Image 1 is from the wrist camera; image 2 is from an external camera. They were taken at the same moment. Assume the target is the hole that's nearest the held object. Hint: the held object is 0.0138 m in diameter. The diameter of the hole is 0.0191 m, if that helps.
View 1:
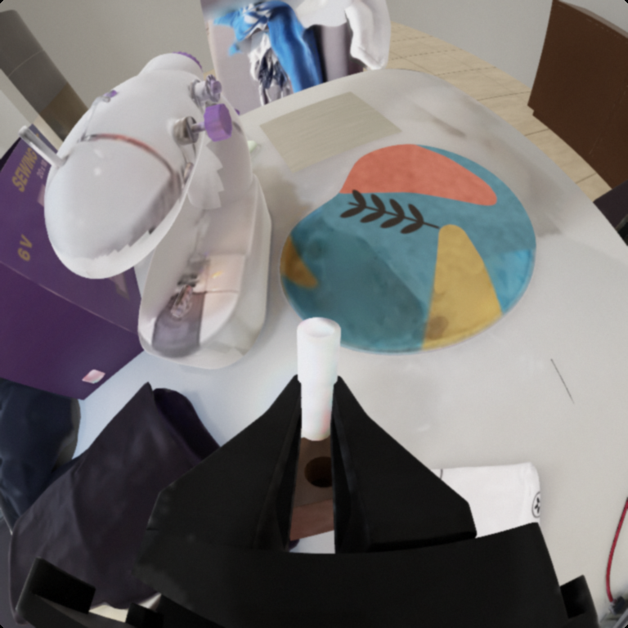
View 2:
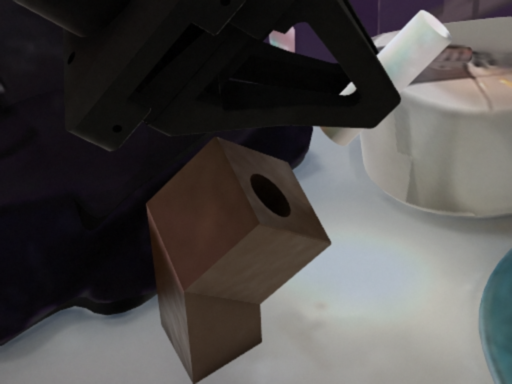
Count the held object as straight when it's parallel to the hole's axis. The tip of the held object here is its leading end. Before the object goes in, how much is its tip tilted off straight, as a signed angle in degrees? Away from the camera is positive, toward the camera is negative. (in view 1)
+5°

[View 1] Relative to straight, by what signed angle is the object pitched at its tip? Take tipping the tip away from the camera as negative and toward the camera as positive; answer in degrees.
-5°

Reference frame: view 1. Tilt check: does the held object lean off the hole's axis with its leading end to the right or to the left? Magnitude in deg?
2 degrees left

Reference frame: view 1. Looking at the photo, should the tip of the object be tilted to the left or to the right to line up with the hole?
To the right.

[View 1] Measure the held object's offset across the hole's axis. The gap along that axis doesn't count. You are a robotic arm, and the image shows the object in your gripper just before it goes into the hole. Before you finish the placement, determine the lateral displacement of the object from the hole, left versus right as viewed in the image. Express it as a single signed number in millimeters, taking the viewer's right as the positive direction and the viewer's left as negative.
-3.7 mm
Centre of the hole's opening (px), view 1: [323, 471]
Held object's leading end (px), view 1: [316, 428]
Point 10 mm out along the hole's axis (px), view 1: [324, 459]
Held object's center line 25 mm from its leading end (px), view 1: [317, 385]
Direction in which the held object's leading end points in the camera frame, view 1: [-0.02, 0.87, 0.50]
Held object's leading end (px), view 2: [332, 131]
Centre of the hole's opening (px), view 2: [270, 195]
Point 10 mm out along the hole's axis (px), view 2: [290, 177]
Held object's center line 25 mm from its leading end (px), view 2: [382, 80]
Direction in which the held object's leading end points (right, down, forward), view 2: [-0.61, 0.63, 0.47]
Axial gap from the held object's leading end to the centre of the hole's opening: 31.3 mm
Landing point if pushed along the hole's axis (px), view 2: [269, 188]
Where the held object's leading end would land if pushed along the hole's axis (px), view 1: [316, 470]
